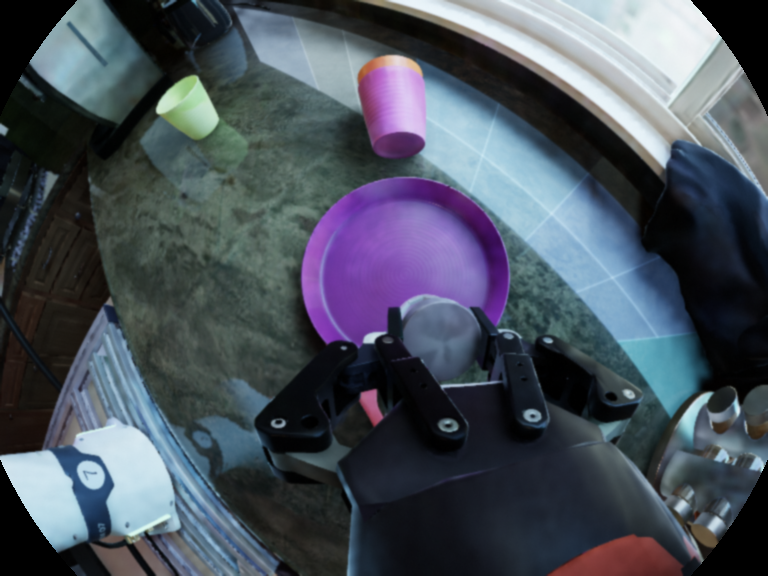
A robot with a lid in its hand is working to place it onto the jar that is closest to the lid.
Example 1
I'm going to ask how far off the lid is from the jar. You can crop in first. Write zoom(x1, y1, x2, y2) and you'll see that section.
zoom(370, 270, 500, 400)
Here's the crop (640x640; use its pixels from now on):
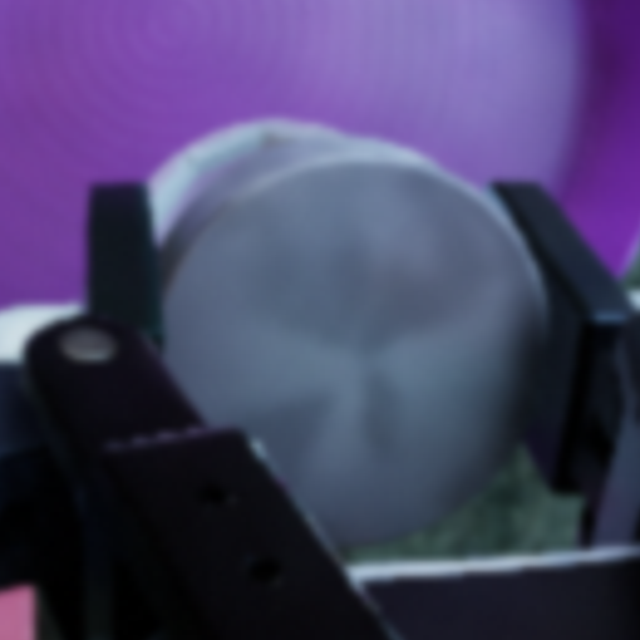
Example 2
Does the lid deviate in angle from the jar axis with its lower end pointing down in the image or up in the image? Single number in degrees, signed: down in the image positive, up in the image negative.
-17
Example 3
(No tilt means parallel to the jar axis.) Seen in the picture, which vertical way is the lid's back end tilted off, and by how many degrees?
Down, 17°
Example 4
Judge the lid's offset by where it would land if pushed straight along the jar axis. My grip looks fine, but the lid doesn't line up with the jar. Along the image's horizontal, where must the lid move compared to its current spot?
To the left of it.
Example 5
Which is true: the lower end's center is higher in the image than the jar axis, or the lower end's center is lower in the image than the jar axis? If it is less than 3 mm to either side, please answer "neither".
lower
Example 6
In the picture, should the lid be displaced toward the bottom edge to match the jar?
No
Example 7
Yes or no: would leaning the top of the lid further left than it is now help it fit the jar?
yes
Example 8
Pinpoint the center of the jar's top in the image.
(284, 276)
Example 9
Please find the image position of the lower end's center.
(329, 324)
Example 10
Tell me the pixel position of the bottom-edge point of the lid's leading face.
(322, 501)
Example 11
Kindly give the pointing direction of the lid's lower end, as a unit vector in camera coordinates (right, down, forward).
[0.00, -0.09, 1.00]
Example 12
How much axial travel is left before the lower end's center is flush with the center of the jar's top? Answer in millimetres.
Hard to tell when looking along the axis: probably 0 to 10 mm. A look from the side would help.
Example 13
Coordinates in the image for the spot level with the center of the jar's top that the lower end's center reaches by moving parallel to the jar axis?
(323, 327)
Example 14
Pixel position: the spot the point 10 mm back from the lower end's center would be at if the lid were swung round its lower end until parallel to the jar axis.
(338, 320)
